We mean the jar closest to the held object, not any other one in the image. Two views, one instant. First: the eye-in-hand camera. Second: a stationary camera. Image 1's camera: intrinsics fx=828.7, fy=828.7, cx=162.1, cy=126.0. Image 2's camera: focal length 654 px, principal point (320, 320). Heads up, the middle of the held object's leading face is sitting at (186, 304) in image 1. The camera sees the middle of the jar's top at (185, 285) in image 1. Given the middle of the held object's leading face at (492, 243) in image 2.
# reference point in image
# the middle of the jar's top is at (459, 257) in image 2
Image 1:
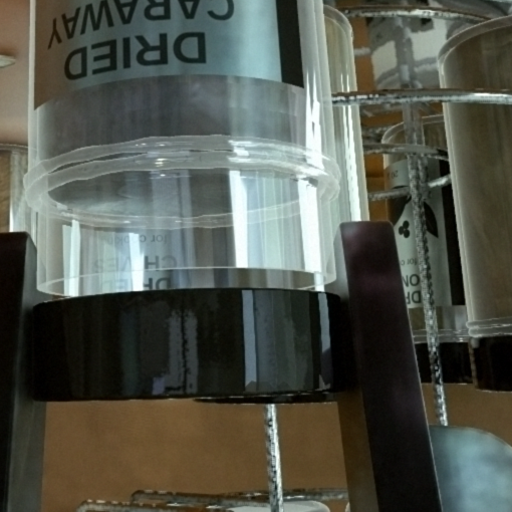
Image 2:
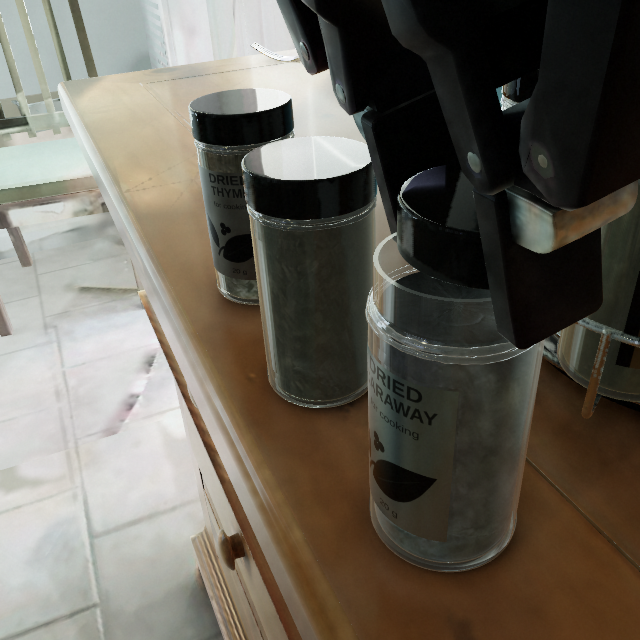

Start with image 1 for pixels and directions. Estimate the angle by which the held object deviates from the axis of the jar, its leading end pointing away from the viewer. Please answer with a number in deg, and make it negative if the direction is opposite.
0
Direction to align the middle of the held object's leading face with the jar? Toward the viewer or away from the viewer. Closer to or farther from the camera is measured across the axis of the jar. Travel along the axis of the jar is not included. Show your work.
Image 1: leading end at (186, 304), jar at (185, 285)
Image 2: leading end at (492, 243), jar at (459, 257)
Let g be the gap along the axis, d the offset away from image 1's camera, and s the offset to the right in image 1
s ≈ -0.1 mm
In image 1 it looks 2.7 mm out along the axis: 0.99 g + 0.1 d = 2.7
In image 2 it looks 7.2 mm across the axis (right is positive): 0.85 d - 0.53 s = 7.2
Solving: g = 1.9 mm, d = 8.4 mm
=> toward
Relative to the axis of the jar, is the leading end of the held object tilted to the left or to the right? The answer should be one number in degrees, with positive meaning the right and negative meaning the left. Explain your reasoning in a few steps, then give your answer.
Leading end at (186, 304)
10 mm back along its center line: (188, 376)
If it were straight, that would be at (188, 376)
The difference has a component of 0.1 px to the right
At about 7.11 px/mm, that's 0.1 / 7.11 = 0.0 mm
Its tail end leans asin(0.0 / 10) = 0° that way
=> 0
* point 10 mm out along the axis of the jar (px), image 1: (188, 362)
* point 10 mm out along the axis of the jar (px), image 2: (462, 217)
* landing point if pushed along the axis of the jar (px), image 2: (491, 250)
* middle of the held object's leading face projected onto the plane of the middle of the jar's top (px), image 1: (185, 291)
